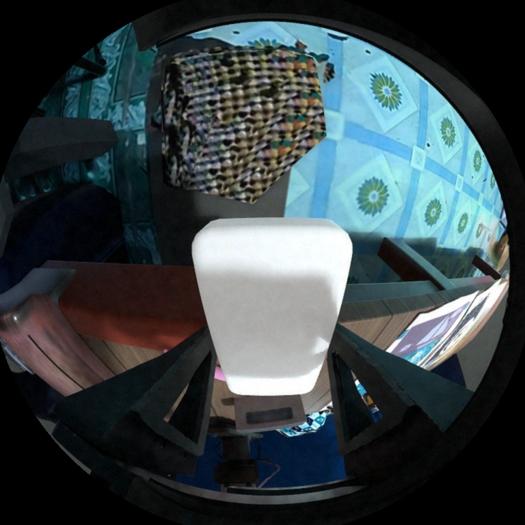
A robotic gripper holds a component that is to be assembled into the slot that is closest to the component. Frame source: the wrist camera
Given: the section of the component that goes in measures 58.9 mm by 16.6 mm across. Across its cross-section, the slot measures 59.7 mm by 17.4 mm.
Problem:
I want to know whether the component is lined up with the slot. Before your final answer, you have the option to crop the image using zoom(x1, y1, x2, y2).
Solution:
zoom(130, 210, 420, 500)
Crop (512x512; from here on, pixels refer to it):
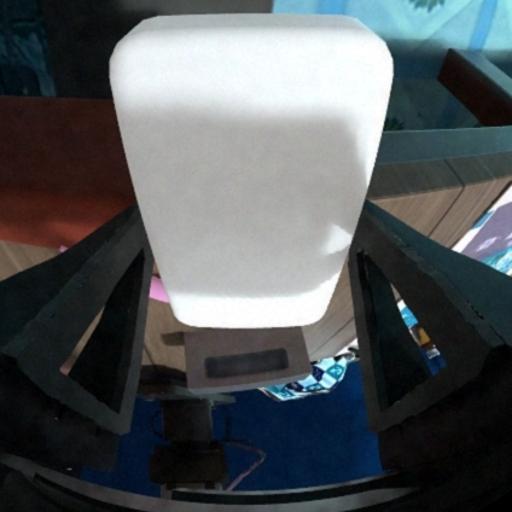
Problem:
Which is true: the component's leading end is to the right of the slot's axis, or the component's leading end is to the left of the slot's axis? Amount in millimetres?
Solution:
0.2 mm right
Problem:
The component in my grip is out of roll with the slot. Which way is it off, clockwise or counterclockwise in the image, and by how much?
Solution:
Clockwise, by 8.0°.
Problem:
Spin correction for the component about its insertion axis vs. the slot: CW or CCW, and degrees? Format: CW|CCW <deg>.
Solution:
CCW 8.0
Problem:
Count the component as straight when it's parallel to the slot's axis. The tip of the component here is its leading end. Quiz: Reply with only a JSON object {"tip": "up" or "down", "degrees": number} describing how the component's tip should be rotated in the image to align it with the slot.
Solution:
{"tip": "up", "degrees": 5.5}
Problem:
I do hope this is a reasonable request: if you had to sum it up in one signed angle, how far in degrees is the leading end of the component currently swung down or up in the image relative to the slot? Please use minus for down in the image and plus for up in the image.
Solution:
-5.5°
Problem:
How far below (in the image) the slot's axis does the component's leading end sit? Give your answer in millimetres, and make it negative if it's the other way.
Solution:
0.6
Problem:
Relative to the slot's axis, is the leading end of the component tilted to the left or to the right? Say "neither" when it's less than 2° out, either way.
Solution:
neither
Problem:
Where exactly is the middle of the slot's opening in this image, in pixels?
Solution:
(246, 364)
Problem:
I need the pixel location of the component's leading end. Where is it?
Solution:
(249, 313)
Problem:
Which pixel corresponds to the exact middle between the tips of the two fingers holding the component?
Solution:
(251, 220)
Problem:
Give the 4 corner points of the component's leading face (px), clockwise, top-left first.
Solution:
(190, 296), (307, 295), (311, 326), (187, 327)
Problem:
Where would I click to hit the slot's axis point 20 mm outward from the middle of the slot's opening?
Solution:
(246, 358)
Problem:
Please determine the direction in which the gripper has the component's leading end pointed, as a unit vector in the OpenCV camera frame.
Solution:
[0.02, 0.89, 0.45]
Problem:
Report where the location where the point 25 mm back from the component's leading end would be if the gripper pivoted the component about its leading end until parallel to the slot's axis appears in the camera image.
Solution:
(250, 290)
